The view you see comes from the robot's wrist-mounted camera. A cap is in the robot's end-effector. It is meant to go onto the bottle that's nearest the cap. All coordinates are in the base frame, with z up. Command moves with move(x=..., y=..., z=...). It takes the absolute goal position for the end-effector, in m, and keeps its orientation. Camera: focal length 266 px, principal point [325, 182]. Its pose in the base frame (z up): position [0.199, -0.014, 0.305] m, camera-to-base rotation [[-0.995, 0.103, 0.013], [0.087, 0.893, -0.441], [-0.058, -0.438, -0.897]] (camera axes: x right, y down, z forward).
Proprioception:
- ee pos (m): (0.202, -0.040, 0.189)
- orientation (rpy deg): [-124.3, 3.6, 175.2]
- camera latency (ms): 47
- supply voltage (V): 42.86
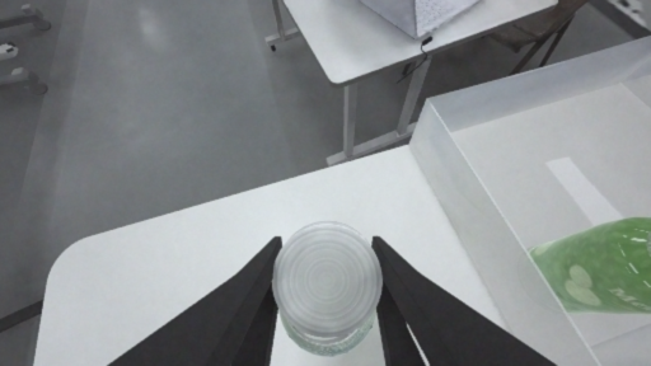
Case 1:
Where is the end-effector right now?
(0.202, -0.040, 0.189)

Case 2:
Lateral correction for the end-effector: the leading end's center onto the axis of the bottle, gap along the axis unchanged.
move(x=0.205, y=-0.033, z=0.189)
